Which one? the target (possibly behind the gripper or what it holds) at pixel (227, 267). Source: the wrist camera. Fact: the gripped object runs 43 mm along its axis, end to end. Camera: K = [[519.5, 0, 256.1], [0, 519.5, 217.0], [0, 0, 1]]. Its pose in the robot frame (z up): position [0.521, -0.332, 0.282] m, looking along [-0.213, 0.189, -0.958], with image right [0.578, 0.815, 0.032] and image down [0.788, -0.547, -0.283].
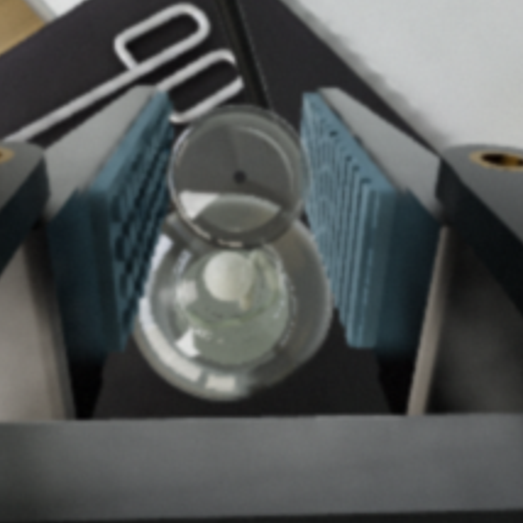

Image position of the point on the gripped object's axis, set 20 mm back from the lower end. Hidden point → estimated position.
[238, 180]
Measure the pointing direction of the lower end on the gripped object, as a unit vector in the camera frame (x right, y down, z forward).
[-0.05, -0.05, 1.00]
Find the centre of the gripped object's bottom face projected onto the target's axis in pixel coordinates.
[223, 221]
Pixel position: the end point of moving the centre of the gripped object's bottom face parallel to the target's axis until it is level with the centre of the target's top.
[237, 238]
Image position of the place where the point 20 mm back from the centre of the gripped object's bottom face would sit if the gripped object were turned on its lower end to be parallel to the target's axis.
[237, 148]
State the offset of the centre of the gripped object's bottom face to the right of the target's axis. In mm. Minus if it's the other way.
3.3
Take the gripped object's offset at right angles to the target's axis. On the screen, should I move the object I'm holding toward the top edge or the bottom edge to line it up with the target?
bottom
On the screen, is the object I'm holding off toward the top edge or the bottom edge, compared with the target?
top
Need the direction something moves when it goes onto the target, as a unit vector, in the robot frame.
[0.00, 0.00, -1.00]
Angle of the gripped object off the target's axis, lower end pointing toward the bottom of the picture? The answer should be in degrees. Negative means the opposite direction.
-19
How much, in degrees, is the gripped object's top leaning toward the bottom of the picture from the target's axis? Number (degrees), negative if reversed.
19
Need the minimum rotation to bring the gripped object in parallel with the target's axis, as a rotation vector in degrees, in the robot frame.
[-10, -16, 0]
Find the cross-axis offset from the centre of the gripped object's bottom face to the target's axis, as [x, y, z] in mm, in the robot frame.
[6.1, -8.4, 0.0]
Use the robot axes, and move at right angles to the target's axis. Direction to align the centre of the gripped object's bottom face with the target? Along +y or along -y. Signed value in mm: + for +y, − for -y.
-8.4
